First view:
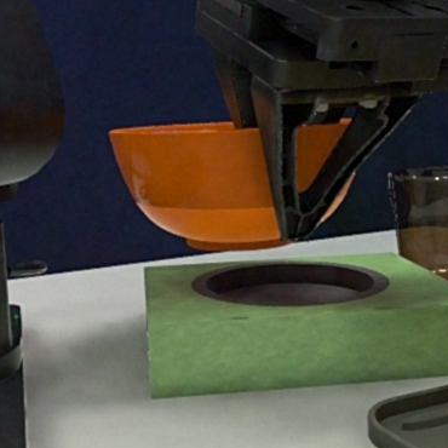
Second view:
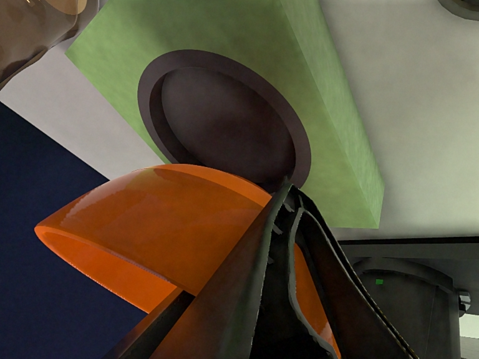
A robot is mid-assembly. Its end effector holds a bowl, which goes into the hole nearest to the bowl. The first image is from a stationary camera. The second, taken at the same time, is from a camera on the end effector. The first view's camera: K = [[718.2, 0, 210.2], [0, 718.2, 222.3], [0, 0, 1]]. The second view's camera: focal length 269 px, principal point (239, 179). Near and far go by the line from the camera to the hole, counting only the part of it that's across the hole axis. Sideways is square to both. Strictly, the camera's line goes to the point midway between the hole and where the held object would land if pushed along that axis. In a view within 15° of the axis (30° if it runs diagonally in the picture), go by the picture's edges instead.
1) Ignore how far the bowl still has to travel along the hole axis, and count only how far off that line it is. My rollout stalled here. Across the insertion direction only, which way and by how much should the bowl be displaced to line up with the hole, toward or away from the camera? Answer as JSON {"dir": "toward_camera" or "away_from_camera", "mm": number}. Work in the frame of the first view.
{"dir": "away_from_camera", "mm": 12.7}
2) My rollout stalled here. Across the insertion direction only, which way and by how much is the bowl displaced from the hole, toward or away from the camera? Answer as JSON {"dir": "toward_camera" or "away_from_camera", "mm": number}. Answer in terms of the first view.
{"dir": "toward_camera", "mm": 12.7}
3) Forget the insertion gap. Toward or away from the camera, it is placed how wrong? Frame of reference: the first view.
Too much toward the camera
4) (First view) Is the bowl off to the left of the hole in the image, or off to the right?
It's off to the left.
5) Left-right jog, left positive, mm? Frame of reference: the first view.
-22.3 mm
